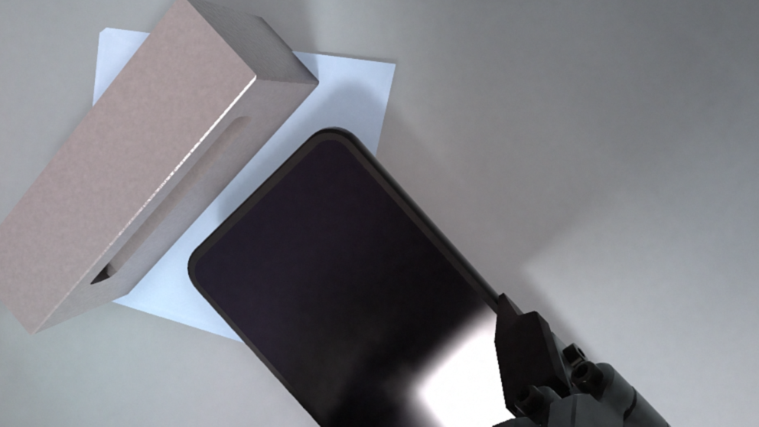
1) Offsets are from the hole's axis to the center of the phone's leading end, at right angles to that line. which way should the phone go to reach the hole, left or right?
left

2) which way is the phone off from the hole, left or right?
right

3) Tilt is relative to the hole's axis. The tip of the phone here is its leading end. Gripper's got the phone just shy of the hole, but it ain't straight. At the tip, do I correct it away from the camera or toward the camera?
Away
